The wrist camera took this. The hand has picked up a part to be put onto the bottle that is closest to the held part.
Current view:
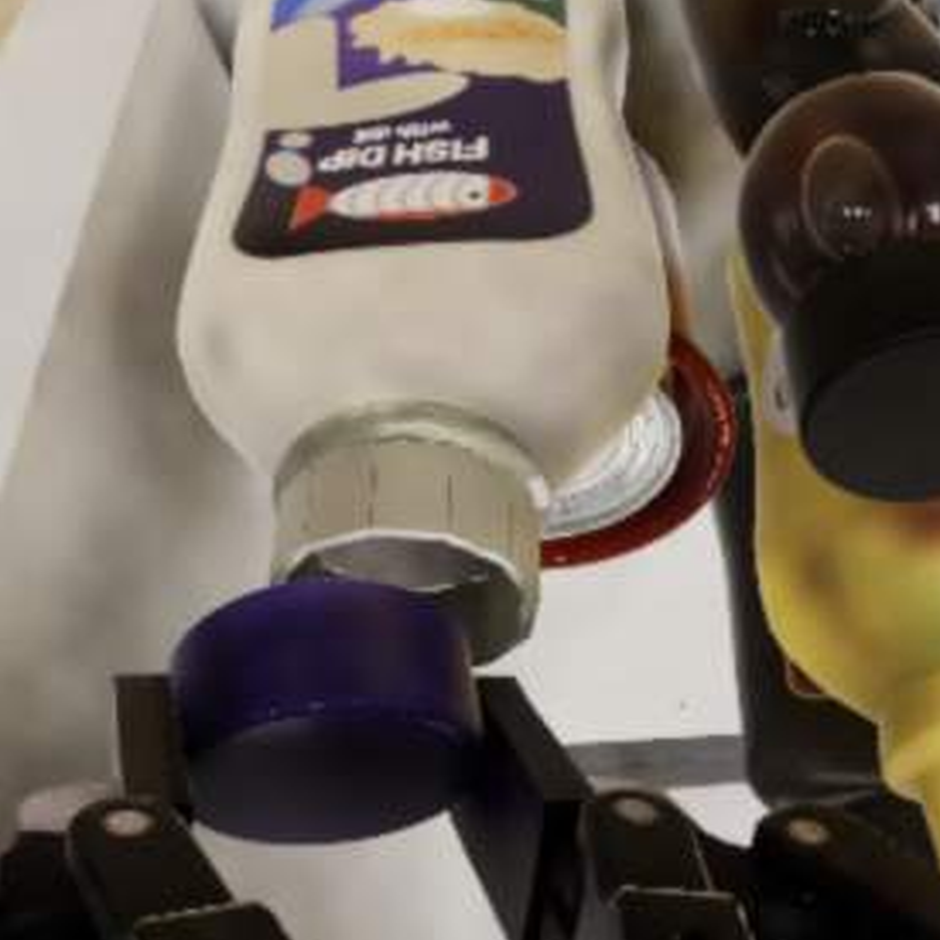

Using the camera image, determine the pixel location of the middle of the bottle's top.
(402, 609)

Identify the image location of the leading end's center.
(316, 665)

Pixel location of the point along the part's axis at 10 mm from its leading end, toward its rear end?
(323, 732)

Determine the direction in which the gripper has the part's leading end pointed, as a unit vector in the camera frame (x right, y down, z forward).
[-0.03, -0.83, 0.56]

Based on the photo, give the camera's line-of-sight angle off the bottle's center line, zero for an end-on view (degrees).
58°

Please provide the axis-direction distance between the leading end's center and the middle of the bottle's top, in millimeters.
7.2 mm

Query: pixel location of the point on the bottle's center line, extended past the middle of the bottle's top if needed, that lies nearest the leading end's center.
(399, 656)

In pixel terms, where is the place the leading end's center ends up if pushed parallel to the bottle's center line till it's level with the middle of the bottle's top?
(321, 618)

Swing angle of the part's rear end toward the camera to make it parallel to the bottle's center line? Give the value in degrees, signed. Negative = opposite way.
-1

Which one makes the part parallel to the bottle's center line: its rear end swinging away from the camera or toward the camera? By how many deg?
away, 1°

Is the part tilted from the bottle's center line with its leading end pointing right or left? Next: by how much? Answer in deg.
left, 11°

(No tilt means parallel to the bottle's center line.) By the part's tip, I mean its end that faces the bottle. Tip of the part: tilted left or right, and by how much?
Left by 11°

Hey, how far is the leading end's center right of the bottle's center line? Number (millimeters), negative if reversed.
-10.7

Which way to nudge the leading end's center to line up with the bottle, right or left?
right

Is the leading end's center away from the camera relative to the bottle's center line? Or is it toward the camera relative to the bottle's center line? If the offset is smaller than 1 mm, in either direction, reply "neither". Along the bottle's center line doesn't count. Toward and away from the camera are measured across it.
away

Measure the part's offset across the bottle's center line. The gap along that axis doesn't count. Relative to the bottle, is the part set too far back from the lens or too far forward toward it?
Too far back from the lens, 4.3 mm.
